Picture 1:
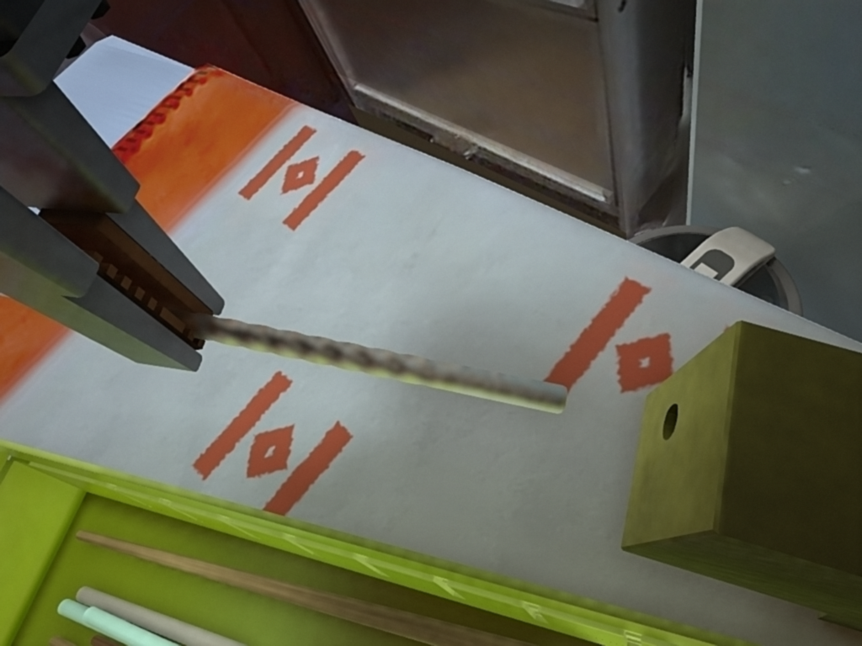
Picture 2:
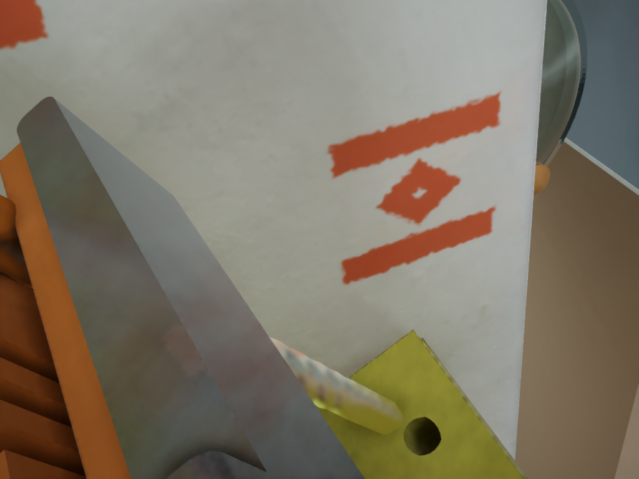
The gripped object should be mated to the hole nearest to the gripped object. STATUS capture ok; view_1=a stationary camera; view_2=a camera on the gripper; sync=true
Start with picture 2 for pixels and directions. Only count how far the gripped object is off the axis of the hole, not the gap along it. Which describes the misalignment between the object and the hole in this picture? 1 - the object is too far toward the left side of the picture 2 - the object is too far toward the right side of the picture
1
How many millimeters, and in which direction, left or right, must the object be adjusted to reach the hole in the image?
2.1 mm, right
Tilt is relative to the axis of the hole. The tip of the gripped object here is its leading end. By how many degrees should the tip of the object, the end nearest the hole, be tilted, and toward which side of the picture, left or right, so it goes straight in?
5° to the left
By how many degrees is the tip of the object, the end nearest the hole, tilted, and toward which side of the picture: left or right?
5° to the right
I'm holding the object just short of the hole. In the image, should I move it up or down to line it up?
down
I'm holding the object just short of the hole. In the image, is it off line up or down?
up
